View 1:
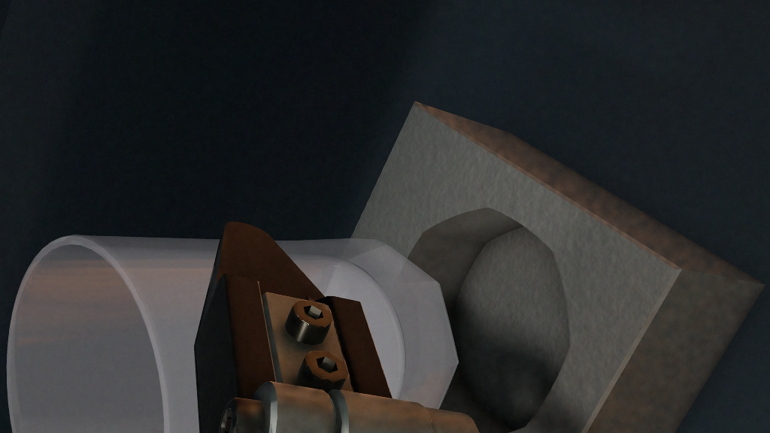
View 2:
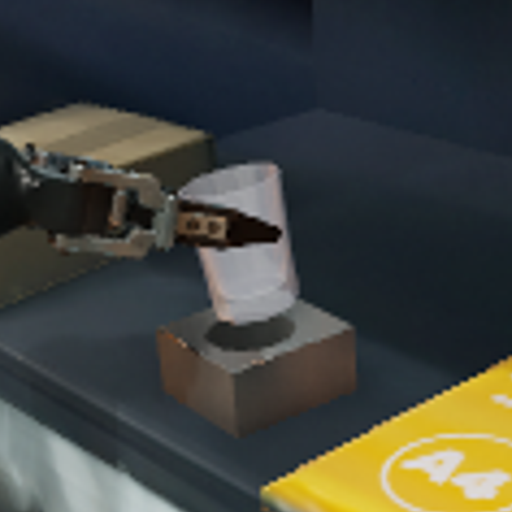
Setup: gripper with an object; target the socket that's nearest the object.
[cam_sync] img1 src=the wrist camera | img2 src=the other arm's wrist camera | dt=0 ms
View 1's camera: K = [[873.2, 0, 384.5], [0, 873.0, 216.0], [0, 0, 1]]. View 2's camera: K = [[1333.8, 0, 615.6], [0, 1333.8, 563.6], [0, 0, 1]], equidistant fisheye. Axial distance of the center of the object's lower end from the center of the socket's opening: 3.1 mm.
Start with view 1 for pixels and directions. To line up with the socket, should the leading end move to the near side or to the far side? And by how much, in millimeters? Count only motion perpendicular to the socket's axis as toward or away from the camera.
Near side, 20.5 mm
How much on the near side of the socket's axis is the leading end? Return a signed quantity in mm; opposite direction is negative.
-20.5
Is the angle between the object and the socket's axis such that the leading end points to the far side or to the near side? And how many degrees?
Far side, 1°
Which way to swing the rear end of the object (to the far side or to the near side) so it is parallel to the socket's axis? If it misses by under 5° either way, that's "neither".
neither
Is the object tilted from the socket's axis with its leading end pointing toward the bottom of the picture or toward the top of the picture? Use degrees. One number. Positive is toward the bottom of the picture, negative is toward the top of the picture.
-9
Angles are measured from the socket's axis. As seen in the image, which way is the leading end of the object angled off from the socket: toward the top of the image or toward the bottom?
top
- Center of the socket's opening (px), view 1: [470, 322]
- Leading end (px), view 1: [385, 340]
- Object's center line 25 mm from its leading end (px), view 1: [296, 357]
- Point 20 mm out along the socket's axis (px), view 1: [402, 317]
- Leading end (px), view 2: [258, 308]
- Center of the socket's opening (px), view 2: [250, 331]
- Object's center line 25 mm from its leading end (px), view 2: [248, 263]
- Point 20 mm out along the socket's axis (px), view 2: [247, 294]
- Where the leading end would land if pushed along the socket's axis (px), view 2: [259, 313]
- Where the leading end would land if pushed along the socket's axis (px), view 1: [395, 341]
